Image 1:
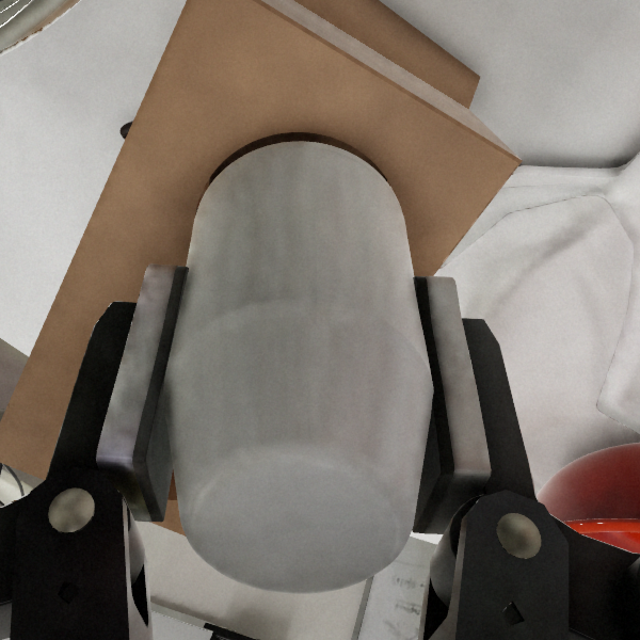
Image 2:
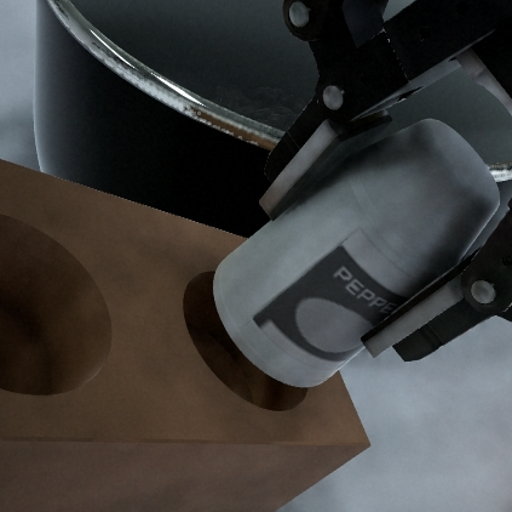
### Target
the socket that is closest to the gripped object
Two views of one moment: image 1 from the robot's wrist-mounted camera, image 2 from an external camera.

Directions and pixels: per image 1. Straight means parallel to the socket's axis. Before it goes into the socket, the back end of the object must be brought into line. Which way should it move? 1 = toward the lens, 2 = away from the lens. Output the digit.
1
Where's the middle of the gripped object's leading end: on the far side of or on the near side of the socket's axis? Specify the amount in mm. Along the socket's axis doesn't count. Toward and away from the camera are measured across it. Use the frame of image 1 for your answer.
2.6 mm to the near side
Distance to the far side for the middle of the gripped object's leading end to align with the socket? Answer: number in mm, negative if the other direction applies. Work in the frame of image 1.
2.6
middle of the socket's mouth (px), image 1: [297, 235]
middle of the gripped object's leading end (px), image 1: [298, 242]
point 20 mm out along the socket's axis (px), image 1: [296, 275]
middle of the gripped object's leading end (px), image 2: [277, 317]
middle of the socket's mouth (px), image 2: [249, 338]
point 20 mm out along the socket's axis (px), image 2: [297, 298]
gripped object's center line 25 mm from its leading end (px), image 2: [336, 267]
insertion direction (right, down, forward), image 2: [-0.71, 0.59, 0.38]
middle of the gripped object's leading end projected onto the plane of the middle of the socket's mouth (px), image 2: [254, 336]
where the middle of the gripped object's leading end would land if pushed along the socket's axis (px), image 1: [299, 224]
